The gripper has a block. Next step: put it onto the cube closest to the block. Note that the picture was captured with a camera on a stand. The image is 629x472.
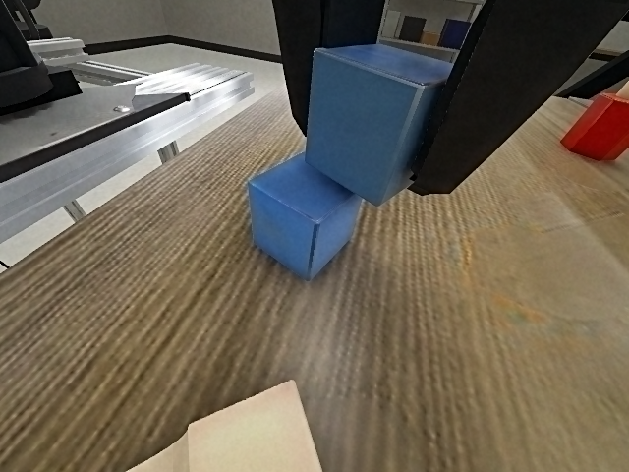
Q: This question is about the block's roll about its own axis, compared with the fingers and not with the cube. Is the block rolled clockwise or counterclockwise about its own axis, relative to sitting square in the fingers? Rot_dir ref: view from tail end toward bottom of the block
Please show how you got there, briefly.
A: Across its bottom, its midline runs from (332, 149) to (405, 190)
Square in the fingers, that would run from (330, 150) to (407, 188)
So it's rolled about 5° clockwise
Final answer: clockwise
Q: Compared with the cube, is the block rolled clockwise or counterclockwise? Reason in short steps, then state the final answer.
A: Across its bottom, its midline runs from (332, 149) to (405, 190)
Matched to the cube, that would run from (329, 151) to (408, 187)
So it's rolled about 7° clockwise
Final answer: clockwise
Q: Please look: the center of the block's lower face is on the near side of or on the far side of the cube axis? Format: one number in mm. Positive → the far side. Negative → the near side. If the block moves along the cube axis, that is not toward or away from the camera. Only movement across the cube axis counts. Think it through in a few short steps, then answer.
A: Bottom at (366, 168), cube at (309, 180)
Gap along the axis ≈ 5.1 mm
Pushed straight on, it lands at (362, 181)
Its miss has a component of 8.6 px to the far side
Scale that way ≈ 1.58 px/mm
Offset = 8.6 / 1.58 = 5.4 mm
Final answer: 5.4
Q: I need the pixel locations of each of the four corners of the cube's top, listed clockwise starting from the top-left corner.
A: (242, 180), (303, 150), (369, 180), (318, 223)
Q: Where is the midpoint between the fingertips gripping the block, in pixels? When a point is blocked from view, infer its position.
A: (374, 149)
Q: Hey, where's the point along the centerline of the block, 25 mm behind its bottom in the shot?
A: (392, 80)
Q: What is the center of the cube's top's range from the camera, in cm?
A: 8.1 cm
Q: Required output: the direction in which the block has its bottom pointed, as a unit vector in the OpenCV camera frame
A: [-0.11, 0.68, 0.73]
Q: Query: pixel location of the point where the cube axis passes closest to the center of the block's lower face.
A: (310, 166)
